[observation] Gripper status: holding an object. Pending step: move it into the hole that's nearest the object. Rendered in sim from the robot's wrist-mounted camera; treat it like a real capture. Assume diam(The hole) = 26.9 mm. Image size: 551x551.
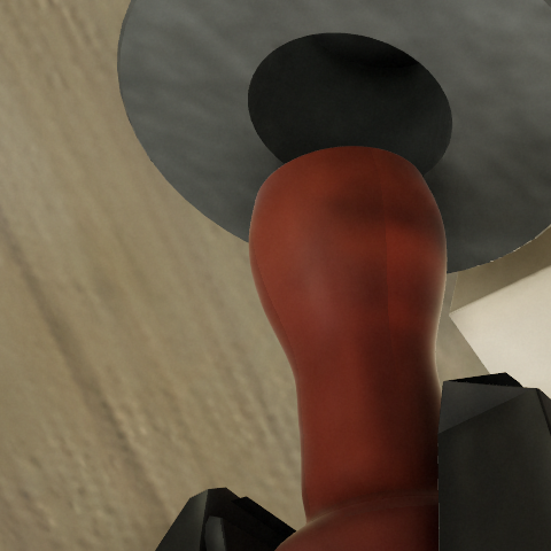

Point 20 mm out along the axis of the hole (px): (318,232)
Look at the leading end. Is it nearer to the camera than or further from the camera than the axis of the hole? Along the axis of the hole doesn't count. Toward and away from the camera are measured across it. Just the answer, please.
Further
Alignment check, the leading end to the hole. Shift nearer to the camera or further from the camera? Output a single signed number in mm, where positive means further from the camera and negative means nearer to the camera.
-9
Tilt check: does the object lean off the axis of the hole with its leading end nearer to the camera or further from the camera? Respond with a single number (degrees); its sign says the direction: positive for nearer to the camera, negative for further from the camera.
5
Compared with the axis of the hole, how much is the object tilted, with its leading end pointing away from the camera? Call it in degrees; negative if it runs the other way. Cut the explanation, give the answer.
-5
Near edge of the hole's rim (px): (367,36)
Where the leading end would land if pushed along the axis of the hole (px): (347,167)
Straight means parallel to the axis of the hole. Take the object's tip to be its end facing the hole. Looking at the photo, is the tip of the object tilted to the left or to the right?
To the left.
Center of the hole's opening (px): (348,115)
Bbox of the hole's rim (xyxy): [247, 32, 451, 191]
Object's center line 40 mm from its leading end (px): (387,526)
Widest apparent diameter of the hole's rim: 208 px
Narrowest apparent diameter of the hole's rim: 153 px
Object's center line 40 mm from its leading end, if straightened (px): (269,495)
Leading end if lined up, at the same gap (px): (340,146)
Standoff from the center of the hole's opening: 6 mm
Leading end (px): (340,198)
